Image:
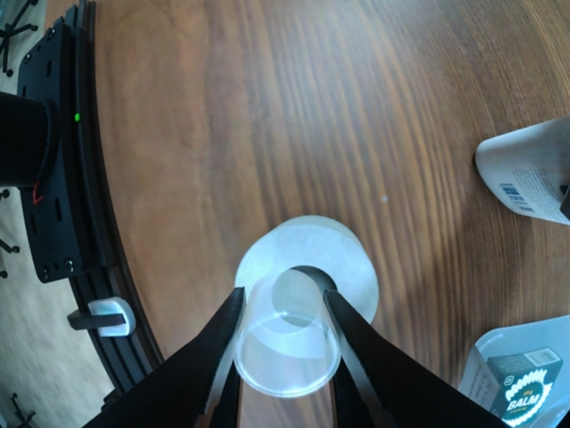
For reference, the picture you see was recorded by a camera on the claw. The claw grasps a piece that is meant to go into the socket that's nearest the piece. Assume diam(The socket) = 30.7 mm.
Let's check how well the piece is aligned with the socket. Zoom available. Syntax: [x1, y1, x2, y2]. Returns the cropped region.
[200, 250, 360, 410]
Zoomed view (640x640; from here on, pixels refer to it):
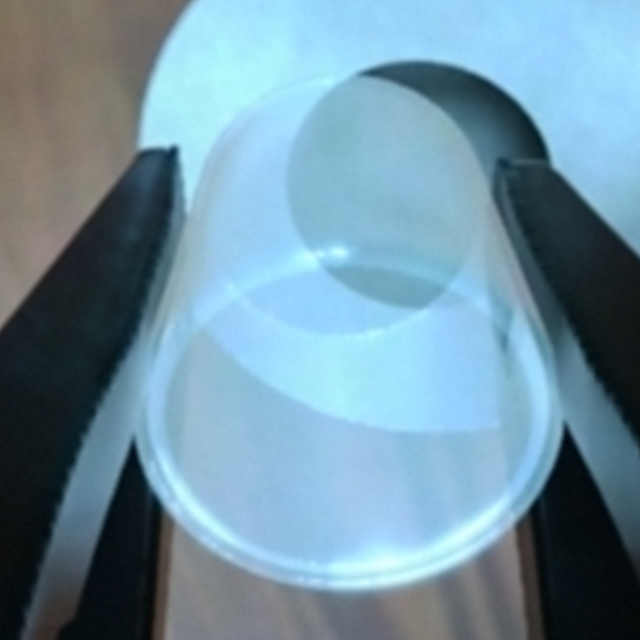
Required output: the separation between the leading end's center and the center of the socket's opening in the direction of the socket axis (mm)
13.8 mm
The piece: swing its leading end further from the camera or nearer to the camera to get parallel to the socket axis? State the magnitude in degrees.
nearer, 3.8 deg
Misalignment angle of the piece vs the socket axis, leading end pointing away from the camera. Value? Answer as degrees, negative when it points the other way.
3.8
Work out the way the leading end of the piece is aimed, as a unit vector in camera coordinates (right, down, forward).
[-0.01, -0.07, 1.00]
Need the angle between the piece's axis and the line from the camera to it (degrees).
22.0 deg
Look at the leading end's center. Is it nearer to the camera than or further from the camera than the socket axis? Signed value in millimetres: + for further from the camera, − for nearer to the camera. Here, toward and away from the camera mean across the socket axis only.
-0.5
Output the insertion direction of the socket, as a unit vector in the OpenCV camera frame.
[0.16, -0.08, 0.98]
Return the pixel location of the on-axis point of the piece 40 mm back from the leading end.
[349, 424]
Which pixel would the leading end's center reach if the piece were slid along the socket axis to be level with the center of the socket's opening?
[361, 167]
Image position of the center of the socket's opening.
[419, 190]
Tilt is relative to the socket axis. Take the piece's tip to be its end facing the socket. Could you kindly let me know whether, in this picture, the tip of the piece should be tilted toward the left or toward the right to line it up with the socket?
The tip should be tilted toward the right.
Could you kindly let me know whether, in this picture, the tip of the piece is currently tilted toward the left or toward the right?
The tip is tilted toward the left.
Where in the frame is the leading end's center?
[341, 213]
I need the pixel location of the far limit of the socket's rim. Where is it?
[379, 302]
